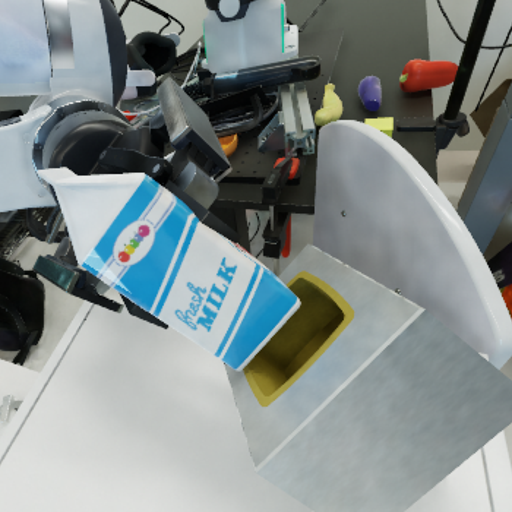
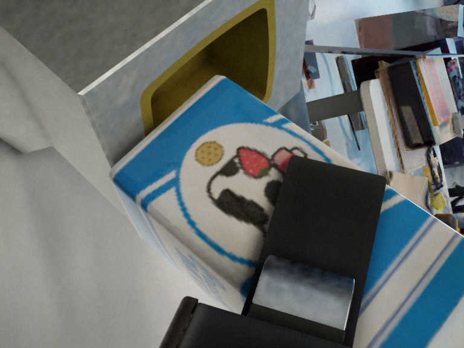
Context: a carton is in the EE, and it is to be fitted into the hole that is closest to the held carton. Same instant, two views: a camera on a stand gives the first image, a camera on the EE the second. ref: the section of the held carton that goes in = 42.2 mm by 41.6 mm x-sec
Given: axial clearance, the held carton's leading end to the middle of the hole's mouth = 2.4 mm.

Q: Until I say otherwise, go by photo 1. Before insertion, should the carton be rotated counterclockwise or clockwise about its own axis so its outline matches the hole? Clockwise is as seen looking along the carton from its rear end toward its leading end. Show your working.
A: Across its leading end, its midline runs from [228, 349] to [285, 285]
Matched to the hole, that would run from [228, 348] to [285, 286]
So it's rolled about 2° counterclockwise
Final answer: Clockwise
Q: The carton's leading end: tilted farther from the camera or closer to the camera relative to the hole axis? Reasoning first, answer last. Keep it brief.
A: If it were straight, the carton would be seen about 63° from end-on
It's seen about 60° from end-on
Its rear end leans 63 - 60 = 3° closer to the camera, so its leading end points farther from the camera
Final answer: Farther
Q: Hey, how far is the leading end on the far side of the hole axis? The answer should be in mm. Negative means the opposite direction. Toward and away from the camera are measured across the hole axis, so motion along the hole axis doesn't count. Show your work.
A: Photo 1: leading end at [256, 318], hole at [284, 330]
Photo 2: leading end at [174, 157], hole at [216, 97]
Let g be the gap along the axis, d the offset away from photo 1's camera, and s the offset downward in photo 1
s ≈ 2.8 mm
In photo 1 it looks 12.4 mm out along the axis: 0.85 g + 0.52 d - 0.01 s = 12.4
In photo 2 it looks 19.9 mm across the axis (down is positive): 0.96 d + 0.28 s = 19.9
Solving: g = 2.4 mm, d = 19.9 mm
Final answer: 19.9
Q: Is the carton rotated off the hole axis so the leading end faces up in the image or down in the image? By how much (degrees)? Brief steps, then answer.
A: Leading end at [256, 318]
50 mm back along its center line: [167, 253]
If it were straight, that would be at [167, 251]
The difference has a component of 0.9 px down in the image
At about 2.38 px/mm, that's 0.9 / 2.38 = 0.4 mm
Its rear end leans asin(0.4 / 50) = 0° that way
Final answer: 0 degrees
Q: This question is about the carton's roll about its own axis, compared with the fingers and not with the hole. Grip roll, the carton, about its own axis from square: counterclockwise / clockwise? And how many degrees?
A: 1 degree clockwise
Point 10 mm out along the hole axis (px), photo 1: [265, 316]
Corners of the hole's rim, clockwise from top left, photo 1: [301, 272], [352, 314], [264, 405], [238, 341]
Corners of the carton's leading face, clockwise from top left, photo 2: [102, 171], [217, 68], [227, 147], [137, 235]
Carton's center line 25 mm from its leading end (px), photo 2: [243, 211]
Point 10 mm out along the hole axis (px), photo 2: [242, 117]
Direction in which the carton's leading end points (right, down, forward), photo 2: [-0.74, -0.56, 0.36]
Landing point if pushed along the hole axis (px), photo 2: [168, 152]
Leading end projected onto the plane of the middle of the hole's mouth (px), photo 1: [260, 321]
